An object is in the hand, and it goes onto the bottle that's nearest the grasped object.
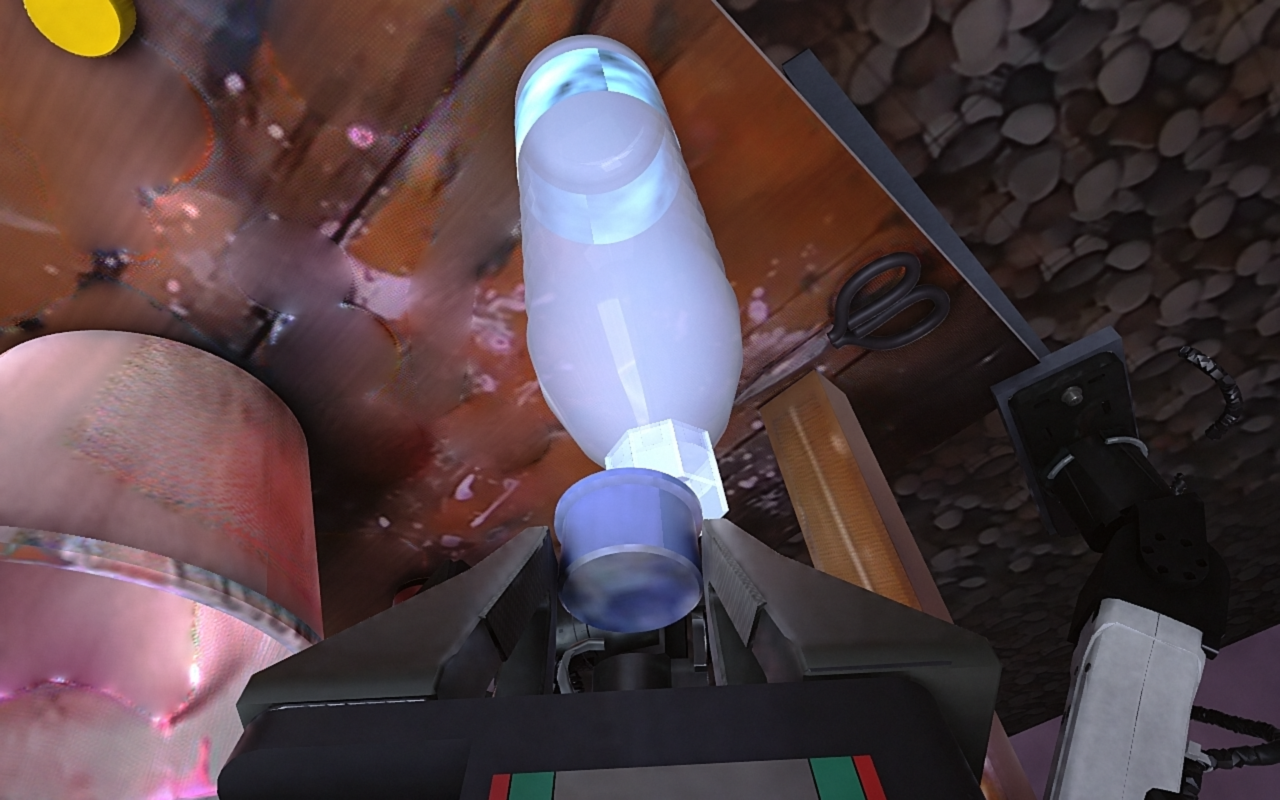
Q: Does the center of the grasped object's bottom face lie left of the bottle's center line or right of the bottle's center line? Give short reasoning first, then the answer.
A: Leading end at (628, 518), bottle at (671, 510)
Gap along the axis ≈ 2.8 mm
Pushed straight on, it lands at (627, 508)
Its miss has a component of 42.9 px left
Scale that way ≈ 4.37 px/mm
Offset = 42.9 / 4.37 = 9.8 mm
Answer: left

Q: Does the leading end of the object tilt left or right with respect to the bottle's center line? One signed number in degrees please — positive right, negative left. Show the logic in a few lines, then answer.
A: Leading end at (628, 518)
20 mm back along its center line: (631, 594)
If it were straight, that would be at (641, 597)
The difference has a component of 9.3 px left
At about 4.89 px/mm, that's 9.3 / 4.89 = 1.9 mm
Its rear end leans asin(1.9 / 20) = 5° that way, so its leading end points right
Answer: 5

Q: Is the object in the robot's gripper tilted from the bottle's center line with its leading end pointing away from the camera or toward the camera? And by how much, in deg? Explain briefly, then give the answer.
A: If it were straight, the object would be seen about 54° from end-on
It's seen about 50° from end-on
Its rear end leans 54 - 50 = 4° toward the camera, so its leading end points away from the camera
Answer: away, 4°

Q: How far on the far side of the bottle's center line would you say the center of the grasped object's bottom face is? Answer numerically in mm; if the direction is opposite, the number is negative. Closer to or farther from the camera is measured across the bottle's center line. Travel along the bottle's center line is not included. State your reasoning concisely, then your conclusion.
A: Leading end at (628, 518), bottle at (671, 510)
Gap along the axis ≈ 2.8 mm
Pushed straight on, it lands at (627, 508)
Its miss has a component of 10.1 px toward the camera
Scale that way ≈ 2.62 px/mm
Offset = 10.1 / 2.62 = 3.9 mm
Answer: -3.9

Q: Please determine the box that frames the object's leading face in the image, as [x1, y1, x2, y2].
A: [554, 467, 701, 564]

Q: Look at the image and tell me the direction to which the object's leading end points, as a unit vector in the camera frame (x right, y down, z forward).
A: [-0.03, -0.65, 0.76]

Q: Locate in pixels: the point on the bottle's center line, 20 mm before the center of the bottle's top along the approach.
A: (686, 586)
